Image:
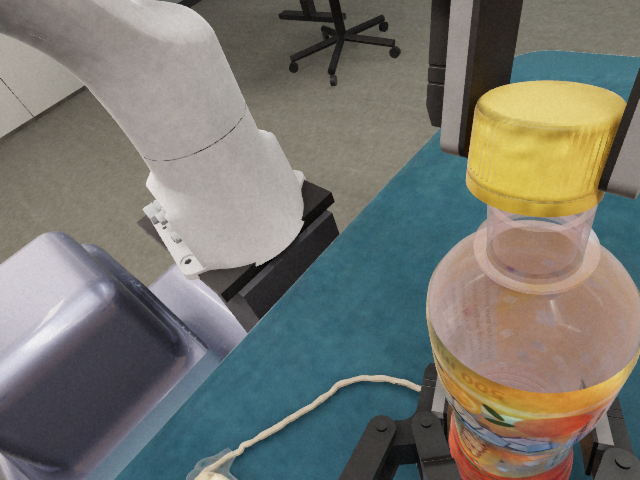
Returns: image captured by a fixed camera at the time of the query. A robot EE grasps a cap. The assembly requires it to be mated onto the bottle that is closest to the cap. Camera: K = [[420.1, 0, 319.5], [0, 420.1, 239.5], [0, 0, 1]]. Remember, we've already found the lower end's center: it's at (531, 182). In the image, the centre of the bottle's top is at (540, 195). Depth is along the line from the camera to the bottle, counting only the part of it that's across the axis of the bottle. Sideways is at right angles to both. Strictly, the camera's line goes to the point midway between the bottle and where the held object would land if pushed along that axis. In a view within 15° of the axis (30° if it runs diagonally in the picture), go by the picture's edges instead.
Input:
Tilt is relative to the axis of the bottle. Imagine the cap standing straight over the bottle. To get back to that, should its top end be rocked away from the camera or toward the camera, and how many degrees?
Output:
Toward the camera, 13 degrees.

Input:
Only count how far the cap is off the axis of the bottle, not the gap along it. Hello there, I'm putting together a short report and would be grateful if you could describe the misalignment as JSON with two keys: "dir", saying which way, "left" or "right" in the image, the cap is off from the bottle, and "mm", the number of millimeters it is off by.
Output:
{"dir": "left", "mm": 2.4}

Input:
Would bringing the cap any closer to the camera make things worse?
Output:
Yes

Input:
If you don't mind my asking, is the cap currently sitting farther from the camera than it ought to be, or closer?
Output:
closer

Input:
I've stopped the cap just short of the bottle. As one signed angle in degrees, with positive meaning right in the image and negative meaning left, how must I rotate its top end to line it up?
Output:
-4°

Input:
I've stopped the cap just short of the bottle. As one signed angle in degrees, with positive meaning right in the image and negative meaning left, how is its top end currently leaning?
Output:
4°
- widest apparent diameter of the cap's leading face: 139 px
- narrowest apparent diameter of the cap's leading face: 61 px
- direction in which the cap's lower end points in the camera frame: [0.11, 0.80, 0.59]
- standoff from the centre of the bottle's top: 6.0 mm
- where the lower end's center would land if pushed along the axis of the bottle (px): (529, 199)
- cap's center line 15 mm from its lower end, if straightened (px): (537, 131)
